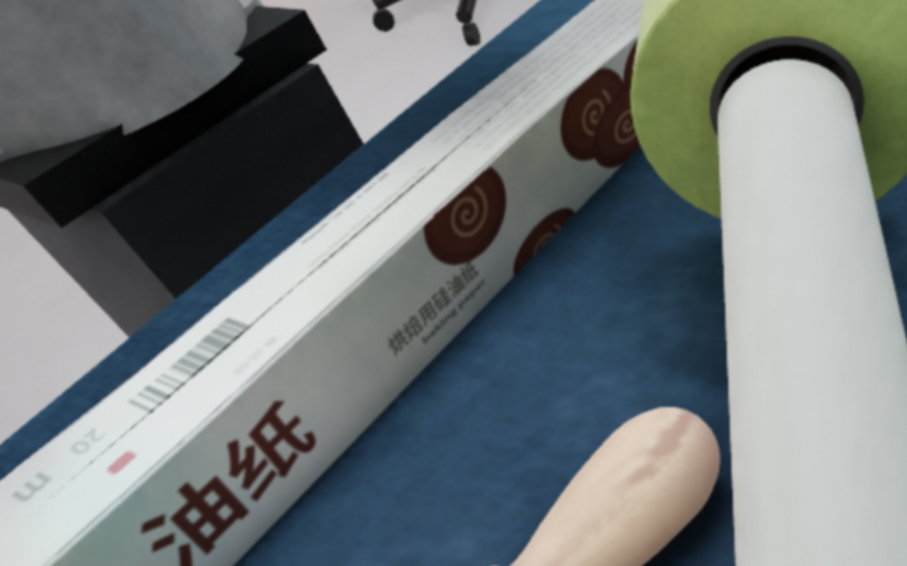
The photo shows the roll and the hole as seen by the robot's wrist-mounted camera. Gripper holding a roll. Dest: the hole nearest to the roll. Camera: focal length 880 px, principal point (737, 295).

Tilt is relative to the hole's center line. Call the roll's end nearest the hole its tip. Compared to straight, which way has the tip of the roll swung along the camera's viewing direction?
Toward the camera
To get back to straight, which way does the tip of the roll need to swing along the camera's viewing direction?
Away from the camera
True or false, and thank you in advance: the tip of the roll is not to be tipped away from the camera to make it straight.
False
